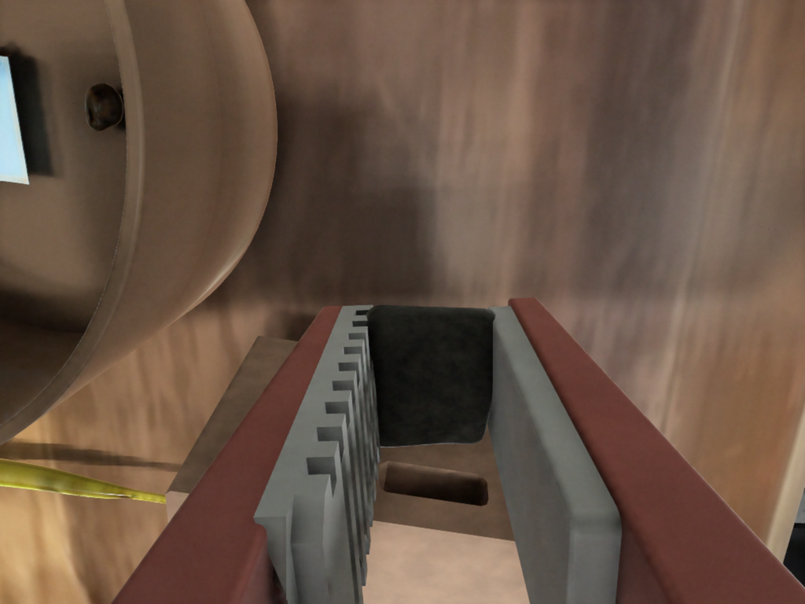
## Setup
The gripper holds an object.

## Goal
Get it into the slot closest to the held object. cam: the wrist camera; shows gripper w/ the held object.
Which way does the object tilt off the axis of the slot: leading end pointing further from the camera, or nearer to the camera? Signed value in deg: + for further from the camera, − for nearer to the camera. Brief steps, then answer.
Leading end at (427, 439)
20 mm back along its center line: (435, 321)
If it were straight, that would be at (452, 319)
The difference has a component of 4.8 px nearer to the camera
At about 3.92 px/mm, that's 4.8 / 3.92 = 1.2 mm
Its tail end leans asin(1.2 / 20) = 3° that way, so its leading end points further from the camera
So: 3

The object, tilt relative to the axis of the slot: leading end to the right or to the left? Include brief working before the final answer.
Leading end at (427, 439)
20 mm back along its center line: (435, 321)
If it were straight, that would be at (452, 319)
The difference has a component of 16.4 px to the left
At about 8.07 px/mm, that's 16.4 / 8.07 = 2.0 mm
Its tail end leans asin(2.0 / 20) = 6° that way, so its leading end points to the right
So: Right

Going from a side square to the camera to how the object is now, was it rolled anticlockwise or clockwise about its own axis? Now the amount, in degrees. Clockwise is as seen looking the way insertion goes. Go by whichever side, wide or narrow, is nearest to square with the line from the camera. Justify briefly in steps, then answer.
Across its leading end, its midline runs from (372, 438) to (482, 440)
Square to the camera, that would run from (373, 435) to (483, 443)
So it's rolled about 5° anticlockwise
So: 5 degrees anticlockwise

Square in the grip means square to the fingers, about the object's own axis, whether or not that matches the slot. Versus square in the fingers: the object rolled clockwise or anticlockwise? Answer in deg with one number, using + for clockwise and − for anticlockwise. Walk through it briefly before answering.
Across its leading end, its midline runs from (372, 438) to (482, 440)
Square in the fingers, that would run from (373, 438) to (482, 440)
So it's rolled about 1° anticlockwise
So: -1

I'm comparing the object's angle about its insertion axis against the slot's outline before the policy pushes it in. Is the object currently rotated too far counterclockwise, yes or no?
Yes.

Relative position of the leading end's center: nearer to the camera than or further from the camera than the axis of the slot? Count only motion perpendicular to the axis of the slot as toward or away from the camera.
Nearer
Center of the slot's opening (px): (433, 482)
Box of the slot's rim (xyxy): [376, 459, 489, 507]
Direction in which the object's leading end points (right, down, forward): [-0.02, 0.86, 0.51]

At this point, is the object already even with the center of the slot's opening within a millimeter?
No
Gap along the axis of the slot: 10.8 mm
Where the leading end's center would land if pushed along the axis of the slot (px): (416, 492)
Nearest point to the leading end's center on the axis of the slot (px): (444, 430)
